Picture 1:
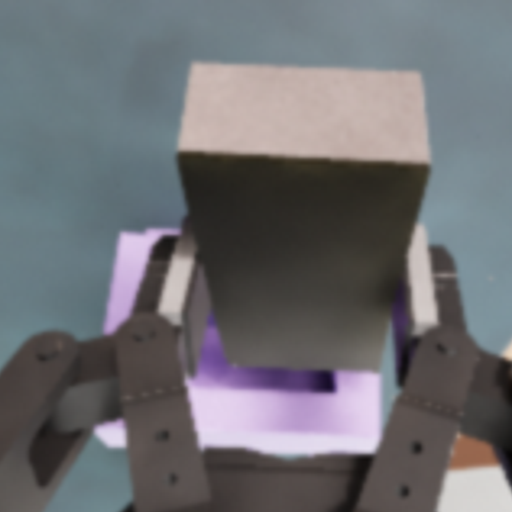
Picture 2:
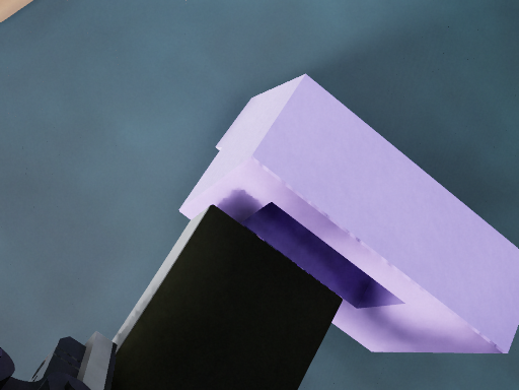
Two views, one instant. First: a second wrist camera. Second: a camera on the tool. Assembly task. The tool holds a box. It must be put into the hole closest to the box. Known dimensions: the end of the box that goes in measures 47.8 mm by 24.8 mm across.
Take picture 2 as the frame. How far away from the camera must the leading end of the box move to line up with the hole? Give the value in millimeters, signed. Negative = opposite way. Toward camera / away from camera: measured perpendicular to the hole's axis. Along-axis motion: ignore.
+1.1
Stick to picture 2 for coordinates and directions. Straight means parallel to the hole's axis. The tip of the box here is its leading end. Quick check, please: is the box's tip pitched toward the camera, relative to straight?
Yes
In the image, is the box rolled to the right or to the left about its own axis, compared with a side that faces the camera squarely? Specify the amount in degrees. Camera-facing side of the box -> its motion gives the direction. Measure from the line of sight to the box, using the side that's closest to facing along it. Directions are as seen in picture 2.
right, 16.6°
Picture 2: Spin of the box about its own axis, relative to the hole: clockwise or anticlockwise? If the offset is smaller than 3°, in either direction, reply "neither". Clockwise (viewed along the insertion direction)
neither
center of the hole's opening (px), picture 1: (260, 350)
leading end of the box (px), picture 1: (305, 333)
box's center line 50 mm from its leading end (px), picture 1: (306, 259)
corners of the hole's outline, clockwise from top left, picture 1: (188, 308), (338, 314), (336, 393), (179, 387)
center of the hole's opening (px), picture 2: (318, 260)
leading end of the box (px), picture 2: (263, 256)
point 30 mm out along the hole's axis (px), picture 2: (270, 346)
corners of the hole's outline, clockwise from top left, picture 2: (237, 219), (271, 201), (405, 303), (356, 308)
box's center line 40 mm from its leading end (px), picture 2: (191, 376)
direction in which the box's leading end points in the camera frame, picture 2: [0.50, -0.79, 0.36]
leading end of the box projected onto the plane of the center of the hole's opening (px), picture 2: (276, 234)
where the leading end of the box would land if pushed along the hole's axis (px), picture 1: (305, 341)
